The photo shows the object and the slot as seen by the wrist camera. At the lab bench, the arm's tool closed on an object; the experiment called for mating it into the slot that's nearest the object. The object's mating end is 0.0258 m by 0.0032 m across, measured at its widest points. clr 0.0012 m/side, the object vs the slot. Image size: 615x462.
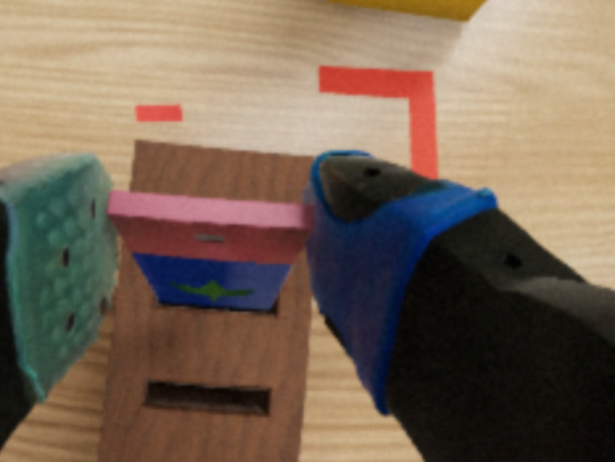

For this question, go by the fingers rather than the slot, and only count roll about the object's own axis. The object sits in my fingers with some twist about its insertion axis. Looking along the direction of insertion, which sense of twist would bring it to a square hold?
Counterclockwise

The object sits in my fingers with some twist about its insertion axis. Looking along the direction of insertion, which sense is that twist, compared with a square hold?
Clockwise

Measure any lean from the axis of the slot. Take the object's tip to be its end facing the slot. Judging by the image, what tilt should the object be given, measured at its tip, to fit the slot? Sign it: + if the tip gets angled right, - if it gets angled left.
-4°

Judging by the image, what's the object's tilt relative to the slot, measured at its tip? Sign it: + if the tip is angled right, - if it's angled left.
4°

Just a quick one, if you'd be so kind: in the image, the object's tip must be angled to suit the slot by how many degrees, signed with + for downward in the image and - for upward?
-7°
